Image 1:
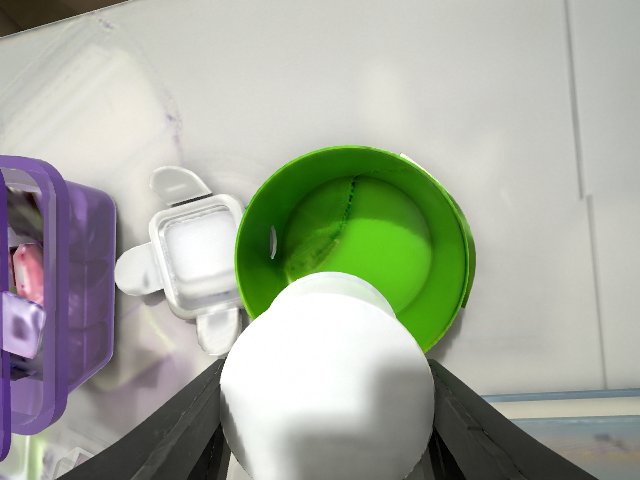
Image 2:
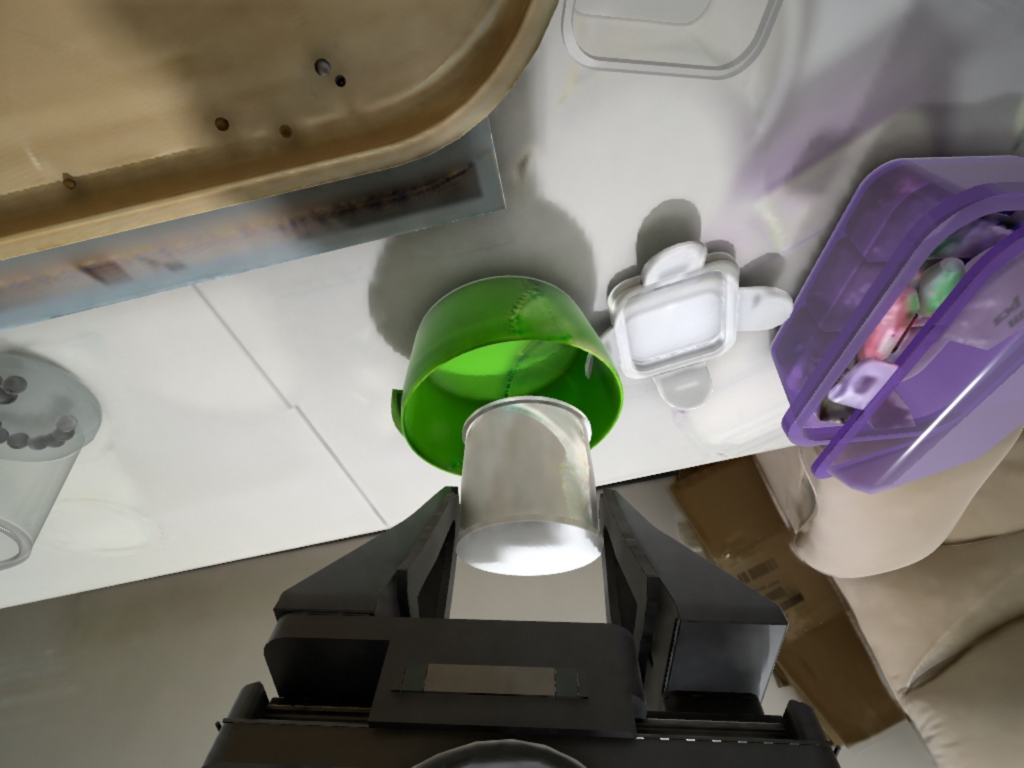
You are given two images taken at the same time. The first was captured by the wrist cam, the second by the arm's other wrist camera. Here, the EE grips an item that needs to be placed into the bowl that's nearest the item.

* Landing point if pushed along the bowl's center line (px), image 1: (339, 318)
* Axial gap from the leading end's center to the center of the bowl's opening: 25.4 mm
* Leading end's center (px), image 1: (330, 339)

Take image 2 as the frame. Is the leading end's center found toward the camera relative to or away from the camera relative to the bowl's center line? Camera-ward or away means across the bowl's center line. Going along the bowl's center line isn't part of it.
Toward

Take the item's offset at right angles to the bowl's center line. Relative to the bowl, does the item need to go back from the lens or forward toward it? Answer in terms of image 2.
Back from the lens, 23.2 mm.

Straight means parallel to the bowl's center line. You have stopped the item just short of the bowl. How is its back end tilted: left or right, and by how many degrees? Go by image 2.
Left, 8°

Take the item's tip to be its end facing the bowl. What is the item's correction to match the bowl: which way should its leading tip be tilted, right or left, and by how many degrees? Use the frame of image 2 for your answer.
Left, 8 degrees
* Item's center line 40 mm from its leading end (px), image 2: (528, 534)
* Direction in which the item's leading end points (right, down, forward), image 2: [0.00, -0.79, 0.62]
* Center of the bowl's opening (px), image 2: (514, 419)
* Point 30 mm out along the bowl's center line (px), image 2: (524, 477)
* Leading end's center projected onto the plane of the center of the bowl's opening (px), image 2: (517, 384)
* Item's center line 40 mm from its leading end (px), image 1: (326, 390)

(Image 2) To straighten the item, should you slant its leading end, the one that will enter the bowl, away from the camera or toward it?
away
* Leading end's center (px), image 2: (526, 433)
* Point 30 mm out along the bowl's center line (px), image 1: (334, 277)
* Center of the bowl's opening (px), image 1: (344, 264)

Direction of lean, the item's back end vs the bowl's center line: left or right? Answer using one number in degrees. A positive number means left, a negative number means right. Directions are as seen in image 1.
-8
